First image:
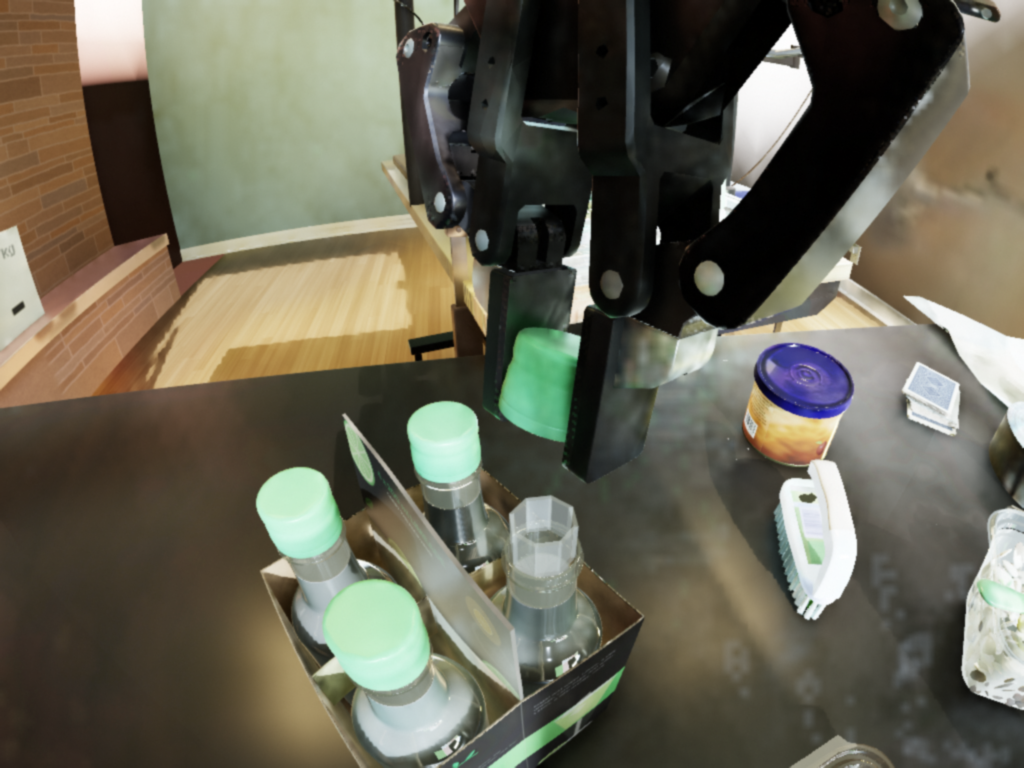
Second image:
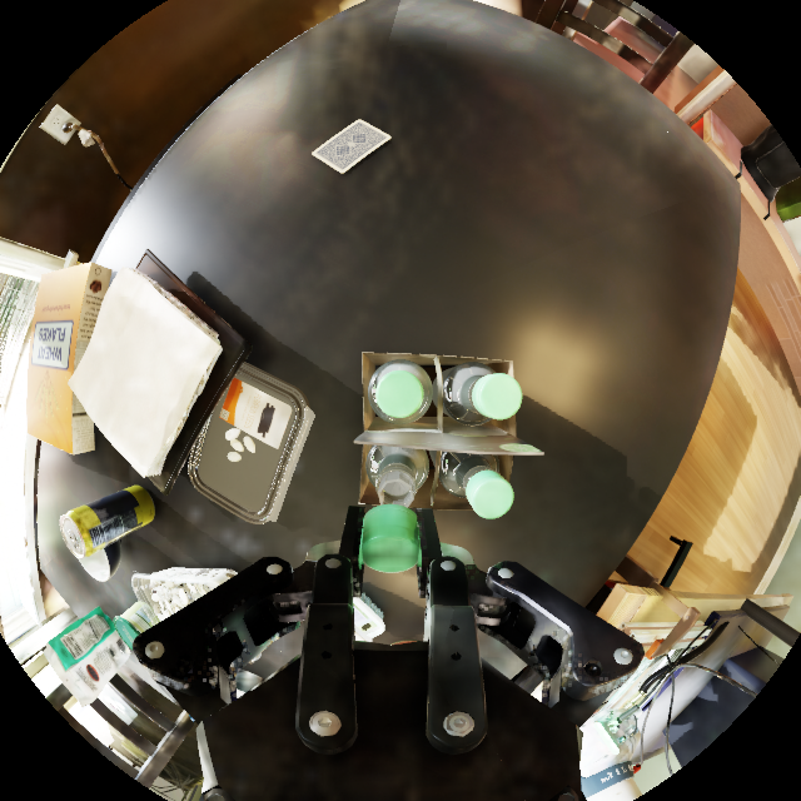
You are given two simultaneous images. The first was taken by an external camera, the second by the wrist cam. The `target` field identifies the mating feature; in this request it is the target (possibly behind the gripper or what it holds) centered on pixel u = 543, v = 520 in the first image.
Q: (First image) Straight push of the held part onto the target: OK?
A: Not yet. Tilt the held part's tail end 15 degrees left and 16 degrees toward the camera, pivoting on its leading end. Then push it straight on.
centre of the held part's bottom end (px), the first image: (549, 417)
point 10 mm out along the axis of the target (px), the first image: (544, 496)
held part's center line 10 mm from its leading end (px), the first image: (561, 379)
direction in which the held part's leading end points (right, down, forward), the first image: [-0.25, 0.91, 0.32]
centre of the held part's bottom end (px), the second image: (391, 524)
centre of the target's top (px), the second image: (395, 495)
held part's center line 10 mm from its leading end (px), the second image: (390, 540)
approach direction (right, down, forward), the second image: [0.00, -0.04, 1.00]
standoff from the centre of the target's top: 38 mm
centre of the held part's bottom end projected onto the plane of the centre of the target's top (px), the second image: (393, 495)
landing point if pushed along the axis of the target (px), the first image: (546, 523)
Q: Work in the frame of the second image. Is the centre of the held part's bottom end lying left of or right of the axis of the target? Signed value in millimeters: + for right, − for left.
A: -2
